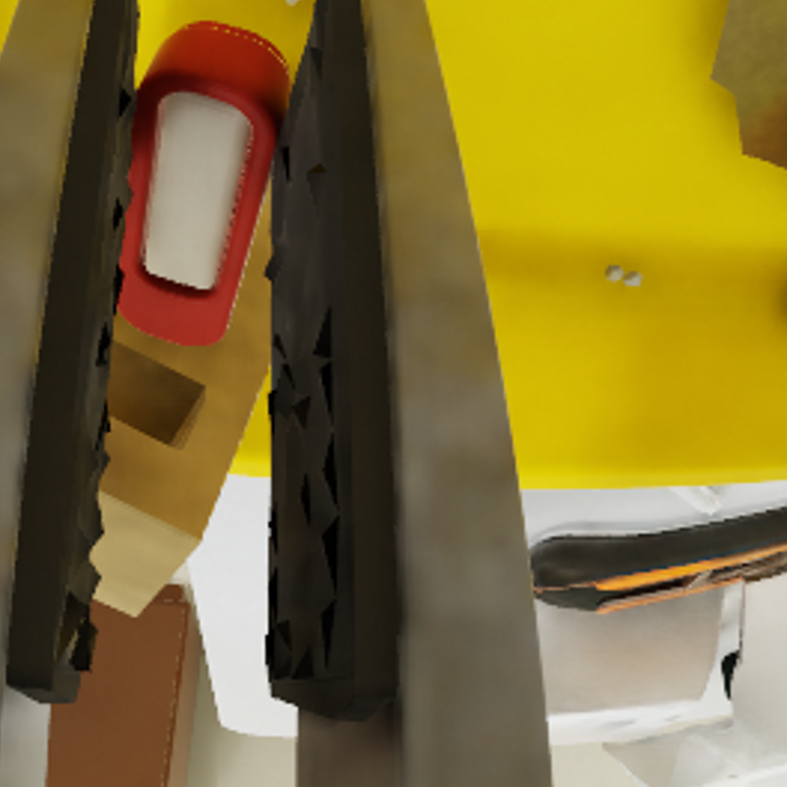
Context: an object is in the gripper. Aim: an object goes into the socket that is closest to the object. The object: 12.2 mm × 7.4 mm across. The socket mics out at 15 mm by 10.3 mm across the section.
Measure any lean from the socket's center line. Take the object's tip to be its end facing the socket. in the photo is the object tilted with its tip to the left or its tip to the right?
right
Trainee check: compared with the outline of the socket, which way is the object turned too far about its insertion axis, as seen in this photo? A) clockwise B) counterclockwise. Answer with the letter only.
B
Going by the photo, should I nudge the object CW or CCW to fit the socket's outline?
Nudge it 6.1° CW.
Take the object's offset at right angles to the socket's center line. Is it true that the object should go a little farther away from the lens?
No
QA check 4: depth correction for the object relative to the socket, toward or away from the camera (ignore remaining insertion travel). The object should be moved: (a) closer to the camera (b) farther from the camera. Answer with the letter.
a
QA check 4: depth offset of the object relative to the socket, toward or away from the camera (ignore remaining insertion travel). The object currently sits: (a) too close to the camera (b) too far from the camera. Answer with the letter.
b
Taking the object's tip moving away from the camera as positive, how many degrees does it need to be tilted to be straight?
-8.5°
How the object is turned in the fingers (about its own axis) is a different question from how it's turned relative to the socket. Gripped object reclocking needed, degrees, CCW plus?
+13.6°
